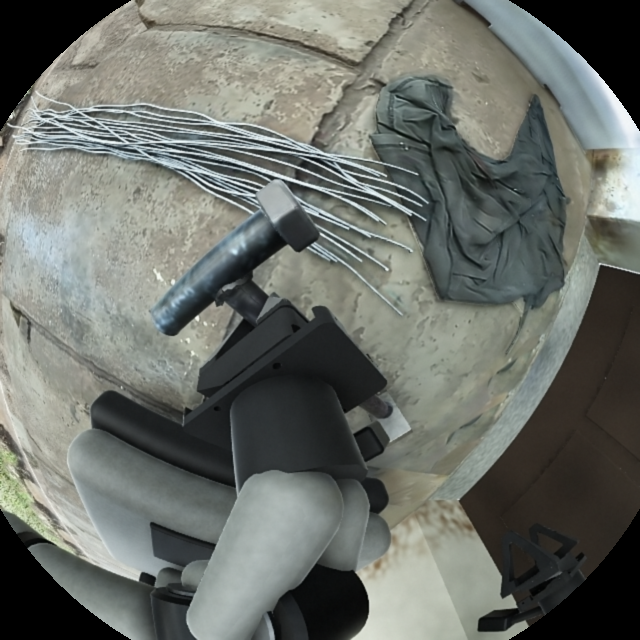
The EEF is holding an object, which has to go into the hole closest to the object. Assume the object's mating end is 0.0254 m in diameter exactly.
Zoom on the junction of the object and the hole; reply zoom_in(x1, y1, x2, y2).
zoom_in(330, 370, 430, 470)
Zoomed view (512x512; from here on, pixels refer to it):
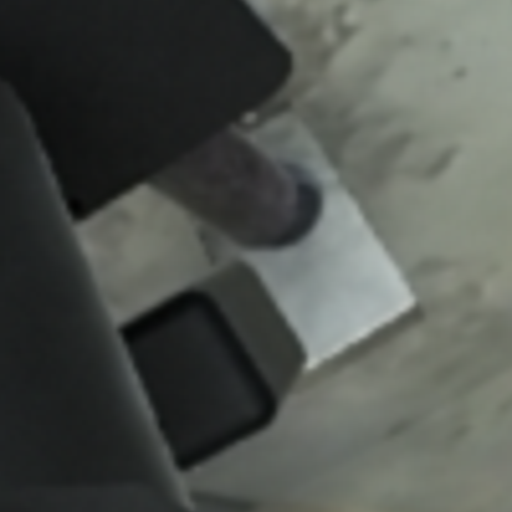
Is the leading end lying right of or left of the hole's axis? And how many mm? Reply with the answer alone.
Left, 3.6 mm
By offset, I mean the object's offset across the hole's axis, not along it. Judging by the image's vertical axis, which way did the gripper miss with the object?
Down
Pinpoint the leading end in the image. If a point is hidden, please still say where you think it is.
[257, 206]
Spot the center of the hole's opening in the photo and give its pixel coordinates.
[275, 204]
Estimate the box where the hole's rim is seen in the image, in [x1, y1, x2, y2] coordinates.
[231, 161, 320, 247]
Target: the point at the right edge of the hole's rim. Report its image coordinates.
[320, 195]
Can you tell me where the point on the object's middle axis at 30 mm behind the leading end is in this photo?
[215, 172]
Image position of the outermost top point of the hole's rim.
[270, 162]
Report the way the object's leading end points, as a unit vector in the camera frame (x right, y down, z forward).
[0.55, 0.57, 0.61]
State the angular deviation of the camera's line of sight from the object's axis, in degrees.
29°
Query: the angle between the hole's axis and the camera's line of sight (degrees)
20°
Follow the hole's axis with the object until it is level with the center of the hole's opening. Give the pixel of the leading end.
[264, 217]
